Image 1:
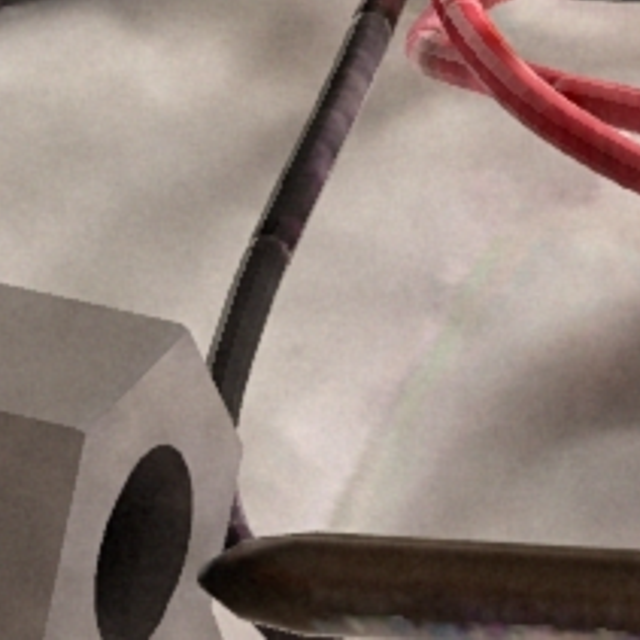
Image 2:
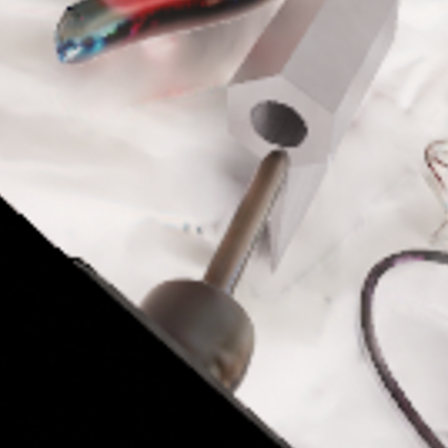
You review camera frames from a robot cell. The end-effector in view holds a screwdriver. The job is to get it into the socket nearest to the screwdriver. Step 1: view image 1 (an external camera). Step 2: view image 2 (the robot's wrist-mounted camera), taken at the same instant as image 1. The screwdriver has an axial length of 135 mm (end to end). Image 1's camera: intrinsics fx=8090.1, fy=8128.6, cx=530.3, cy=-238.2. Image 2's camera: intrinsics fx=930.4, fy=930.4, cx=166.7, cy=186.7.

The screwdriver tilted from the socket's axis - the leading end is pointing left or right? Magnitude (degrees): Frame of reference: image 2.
Left, 1°
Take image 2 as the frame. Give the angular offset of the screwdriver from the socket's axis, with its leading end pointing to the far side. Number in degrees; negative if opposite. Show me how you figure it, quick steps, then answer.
If it were straight, the screwdriver would be seen about 47° from end-on
It's seen about 38° from end-on
Its back end leans 47 - 38 = 9° to the near side, so its leading end points to the far side
So: 9
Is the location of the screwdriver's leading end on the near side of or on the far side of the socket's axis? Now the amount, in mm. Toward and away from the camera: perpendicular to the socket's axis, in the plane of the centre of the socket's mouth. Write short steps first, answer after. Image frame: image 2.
Image 2: leading end at (283, 150), socket at (278, 124)
Image 1: leading end at (203, 575), socket at (144, 550)
Let g be the gap along the axis, d the offset away from image 2's camera, and s the offset to the right in image 2
s ≈ 3.6 mm
In image 2 it looks 4.1 mm out along the axis: 0.72 g + 0.69 d - 0.01 s = 4.1
In image 1 it looks 0.7 mm across the axis (down is positive): 0.72 d - 0.69 s = 0.7
Solving: g = 1.5 mm, d = 4.4 mm
So: Far side, 4.4 mm
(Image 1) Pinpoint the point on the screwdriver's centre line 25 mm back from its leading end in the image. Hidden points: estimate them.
(586, 606)
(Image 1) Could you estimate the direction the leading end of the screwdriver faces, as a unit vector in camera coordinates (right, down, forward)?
[-0.89, -0.02, 0.45]
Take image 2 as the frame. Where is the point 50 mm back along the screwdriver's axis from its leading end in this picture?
(196, 315)
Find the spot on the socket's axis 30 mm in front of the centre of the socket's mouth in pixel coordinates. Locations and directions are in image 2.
(217, 226)
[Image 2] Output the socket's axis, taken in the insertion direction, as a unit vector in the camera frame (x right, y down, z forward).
[0.44, -0.66, 0.60]
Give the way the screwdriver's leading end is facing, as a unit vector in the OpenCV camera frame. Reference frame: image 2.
[0.38, -0.58, 0.73]
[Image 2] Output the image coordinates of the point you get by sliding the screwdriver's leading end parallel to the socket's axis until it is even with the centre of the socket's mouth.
(285, 145)
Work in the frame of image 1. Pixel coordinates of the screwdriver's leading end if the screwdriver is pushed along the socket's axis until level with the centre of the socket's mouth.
(179, 570)
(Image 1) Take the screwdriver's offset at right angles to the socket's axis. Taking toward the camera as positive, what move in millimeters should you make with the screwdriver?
5.6 mm
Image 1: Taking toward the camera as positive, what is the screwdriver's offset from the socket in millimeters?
-5.6 mm
